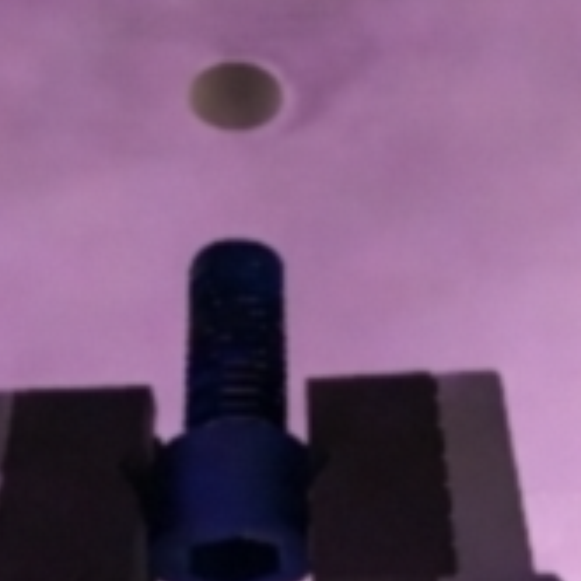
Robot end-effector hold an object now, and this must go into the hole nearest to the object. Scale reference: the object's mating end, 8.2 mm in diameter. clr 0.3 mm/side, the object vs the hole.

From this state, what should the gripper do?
Shift the object 1.7 mm nearer to the camera. Then push it straight in.
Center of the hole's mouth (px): (235, 98)
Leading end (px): (236, 265)
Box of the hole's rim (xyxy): [189, 63, 282, 130]
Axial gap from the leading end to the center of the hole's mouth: 19.2 mm
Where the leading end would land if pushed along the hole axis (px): (237, 110)
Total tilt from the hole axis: 2°
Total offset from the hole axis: 1.7 mm
